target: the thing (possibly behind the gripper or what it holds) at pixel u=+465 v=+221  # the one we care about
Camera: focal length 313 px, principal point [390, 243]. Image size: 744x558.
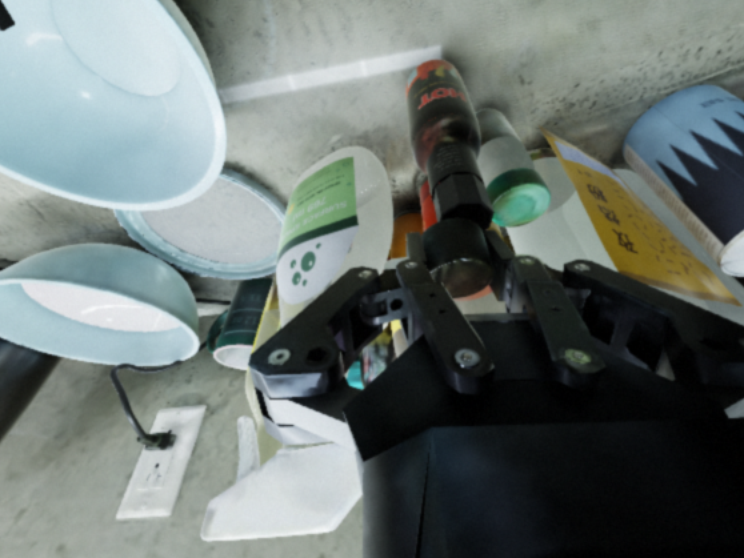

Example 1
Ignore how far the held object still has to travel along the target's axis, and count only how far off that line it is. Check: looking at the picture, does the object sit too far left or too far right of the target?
Too far left
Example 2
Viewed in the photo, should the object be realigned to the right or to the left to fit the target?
Right
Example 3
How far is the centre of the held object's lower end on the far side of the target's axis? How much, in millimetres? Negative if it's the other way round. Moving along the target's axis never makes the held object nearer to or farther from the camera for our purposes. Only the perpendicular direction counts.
7
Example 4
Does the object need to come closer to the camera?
Yes.
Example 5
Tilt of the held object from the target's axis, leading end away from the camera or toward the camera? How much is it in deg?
Away, 1°
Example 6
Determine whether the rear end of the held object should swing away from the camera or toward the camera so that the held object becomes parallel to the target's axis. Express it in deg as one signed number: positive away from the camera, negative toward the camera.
1
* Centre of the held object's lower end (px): [450, 241]
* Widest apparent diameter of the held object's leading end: 65 px
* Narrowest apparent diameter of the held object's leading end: 42 px
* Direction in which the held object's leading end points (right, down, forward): [-0.03, -0.75, 0.67]
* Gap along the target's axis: 5 mm
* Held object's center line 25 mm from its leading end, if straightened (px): [458, 280]
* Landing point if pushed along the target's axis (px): [449, 234]
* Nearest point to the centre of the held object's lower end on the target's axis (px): [467, 227]
